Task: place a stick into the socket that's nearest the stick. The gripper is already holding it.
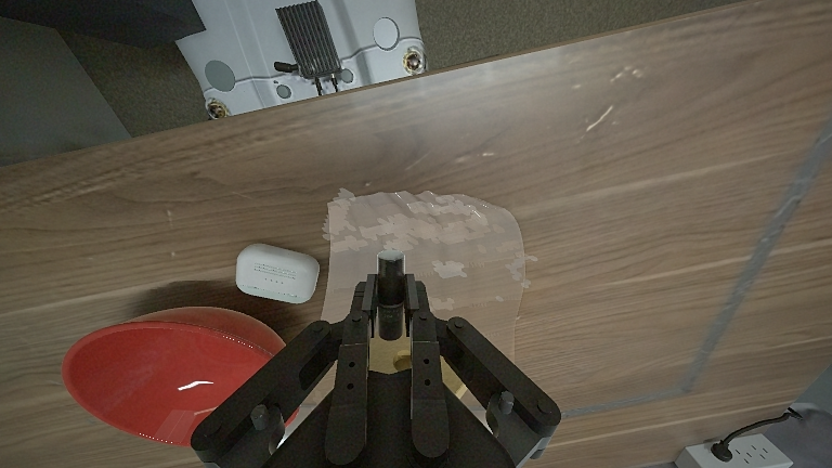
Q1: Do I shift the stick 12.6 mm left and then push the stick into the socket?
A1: No. That move goes the wrong way. Swing the stick's back end 10 degrees towards the camera, pivoting on its leading end. Shift the stick 12.6 mm right. Then push it straight in.
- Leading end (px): [390, 333]
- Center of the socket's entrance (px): [405, 361]
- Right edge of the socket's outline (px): [418, 361]
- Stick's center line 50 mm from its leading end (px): [391, 270]
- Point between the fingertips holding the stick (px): [391, 290]
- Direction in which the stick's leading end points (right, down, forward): [-0.04, 0.95, 0.30]
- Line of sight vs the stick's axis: 50 degrees
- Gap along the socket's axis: 31.8 mm
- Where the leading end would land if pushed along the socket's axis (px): [389, 361]
